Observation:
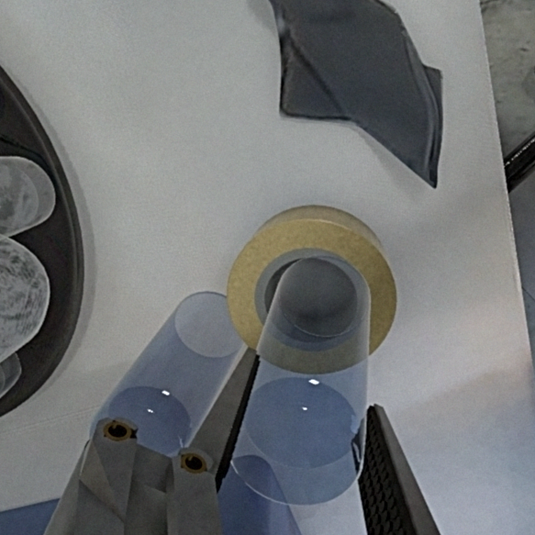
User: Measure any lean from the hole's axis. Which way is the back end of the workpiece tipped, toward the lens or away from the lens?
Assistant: Away from the lens

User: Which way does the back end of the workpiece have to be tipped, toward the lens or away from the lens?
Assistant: Toward the lens

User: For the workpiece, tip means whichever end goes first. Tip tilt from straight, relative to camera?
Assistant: 4° toward the camera.

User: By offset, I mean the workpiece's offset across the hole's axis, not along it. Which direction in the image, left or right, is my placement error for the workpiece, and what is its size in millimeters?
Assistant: Right, 8.2 mm

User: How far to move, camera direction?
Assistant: 6.6 mm away from the camera.

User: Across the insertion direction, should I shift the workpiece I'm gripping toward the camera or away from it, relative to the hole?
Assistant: I should shift it away from the camera.

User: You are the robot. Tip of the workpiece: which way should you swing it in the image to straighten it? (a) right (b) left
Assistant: b

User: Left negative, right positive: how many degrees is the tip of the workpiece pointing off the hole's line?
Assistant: 2°
